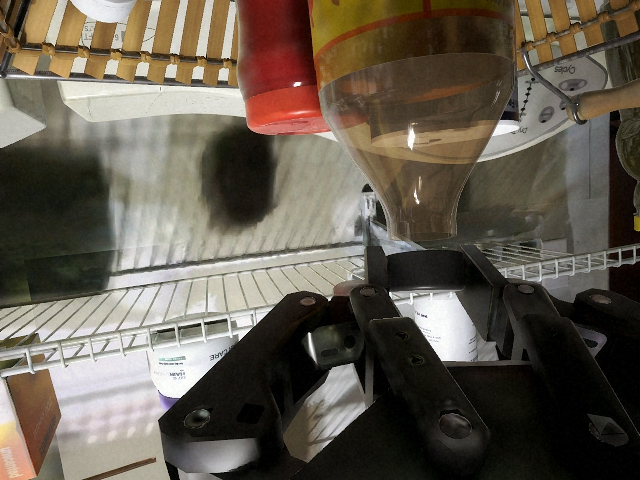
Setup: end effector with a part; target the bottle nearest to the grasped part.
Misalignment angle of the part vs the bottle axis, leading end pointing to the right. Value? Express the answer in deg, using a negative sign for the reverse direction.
-1

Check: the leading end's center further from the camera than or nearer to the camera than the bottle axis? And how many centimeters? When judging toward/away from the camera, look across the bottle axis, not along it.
Unclear from this view: probably between 0.40 cm nearer and 0.90 cm further. I'd look again from closer, or from another side.

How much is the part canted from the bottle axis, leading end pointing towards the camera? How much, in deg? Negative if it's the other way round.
-18

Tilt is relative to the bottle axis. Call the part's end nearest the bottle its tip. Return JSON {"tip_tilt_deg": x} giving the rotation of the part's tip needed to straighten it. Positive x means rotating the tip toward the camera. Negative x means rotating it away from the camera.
{"tip_tilt_deg": 18}

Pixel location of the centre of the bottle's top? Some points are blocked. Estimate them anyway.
(421,236)

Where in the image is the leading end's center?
(422,255)

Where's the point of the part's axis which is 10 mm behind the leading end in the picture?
(424,281)

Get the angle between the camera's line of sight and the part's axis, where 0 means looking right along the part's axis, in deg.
83°

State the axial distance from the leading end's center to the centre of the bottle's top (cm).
0.74 cm

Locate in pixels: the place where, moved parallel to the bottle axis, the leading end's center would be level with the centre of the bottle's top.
(421,236)

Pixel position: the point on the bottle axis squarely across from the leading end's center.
(422,255)

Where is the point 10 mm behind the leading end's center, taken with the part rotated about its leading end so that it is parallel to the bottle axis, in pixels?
(423,280)
